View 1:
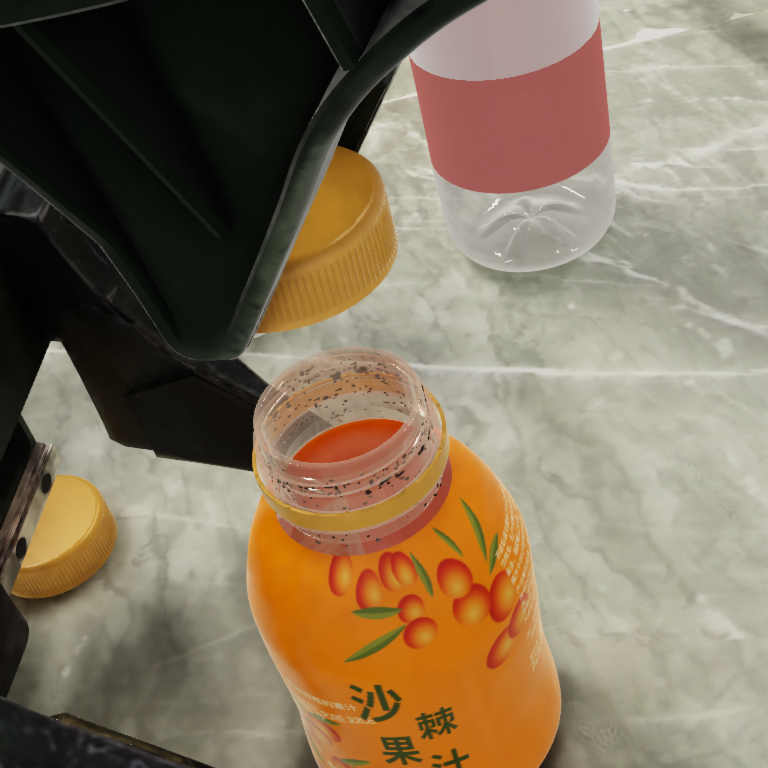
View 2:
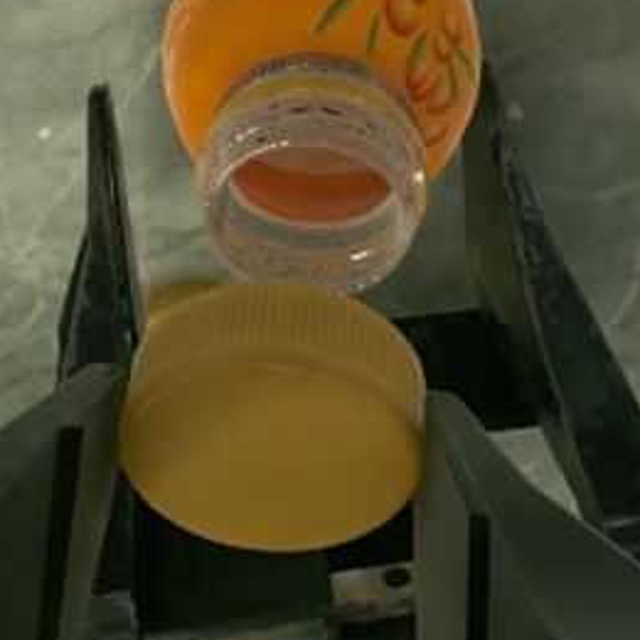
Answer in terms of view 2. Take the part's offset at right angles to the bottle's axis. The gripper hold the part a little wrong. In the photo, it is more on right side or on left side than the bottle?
Left side

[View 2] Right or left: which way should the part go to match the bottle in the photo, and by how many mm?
Right, 2.3 mm

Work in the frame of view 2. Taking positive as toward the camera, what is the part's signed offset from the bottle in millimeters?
-1.8 mm

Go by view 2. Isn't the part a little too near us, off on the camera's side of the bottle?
No

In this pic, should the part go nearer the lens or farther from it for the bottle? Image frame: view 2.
Nearer
